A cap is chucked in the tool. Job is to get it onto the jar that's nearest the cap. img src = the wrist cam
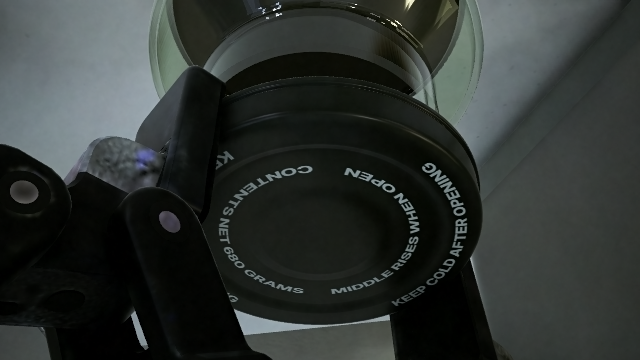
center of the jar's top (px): (315, 149)
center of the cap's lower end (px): (319, 203)
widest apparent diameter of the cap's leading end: 319 px
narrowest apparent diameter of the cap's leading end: 218 px
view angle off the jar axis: 43°
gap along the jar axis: 20 mm
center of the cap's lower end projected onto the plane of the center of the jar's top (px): (318, 141)
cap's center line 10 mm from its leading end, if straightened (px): (319, 240)
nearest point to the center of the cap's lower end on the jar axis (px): (315, 212)
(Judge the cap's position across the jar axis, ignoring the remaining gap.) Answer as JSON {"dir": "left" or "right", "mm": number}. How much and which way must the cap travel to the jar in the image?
{"dir": "left", "mm": 1}
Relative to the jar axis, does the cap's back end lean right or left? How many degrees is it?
0°
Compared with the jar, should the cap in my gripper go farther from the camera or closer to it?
It should go farther from the camera.
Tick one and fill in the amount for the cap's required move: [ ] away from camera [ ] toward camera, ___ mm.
Away from camera, 3 mm
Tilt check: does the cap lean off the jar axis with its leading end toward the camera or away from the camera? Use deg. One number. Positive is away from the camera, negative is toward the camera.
+1
